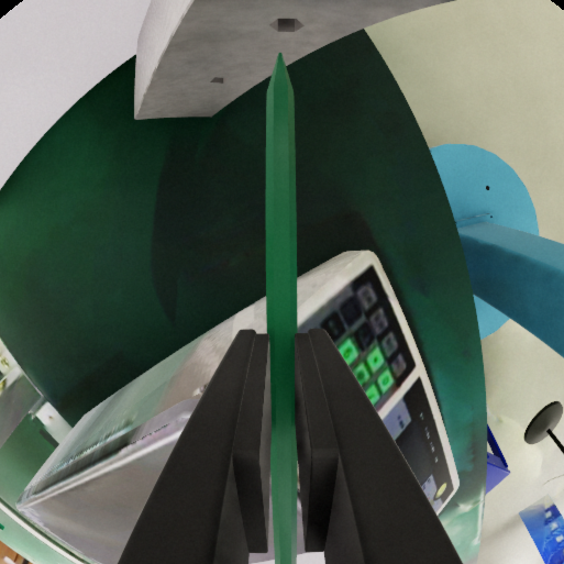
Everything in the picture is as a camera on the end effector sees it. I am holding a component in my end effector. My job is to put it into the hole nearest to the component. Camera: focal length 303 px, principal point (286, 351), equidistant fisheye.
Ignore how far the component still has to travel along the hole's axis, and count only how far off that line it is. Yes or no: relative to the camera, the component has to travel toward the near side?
Yes

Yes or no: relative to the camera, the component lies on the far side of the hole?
Yes

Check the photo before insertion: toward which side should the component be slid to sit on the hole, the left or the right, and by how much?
The right, 2.0 mm

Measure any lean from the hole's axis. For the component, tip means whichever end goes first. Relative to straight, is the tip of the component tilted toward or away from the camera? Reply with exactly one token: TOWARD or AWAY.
AWAY

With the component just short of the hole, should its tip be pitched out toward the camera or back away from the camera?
Out toward the camera
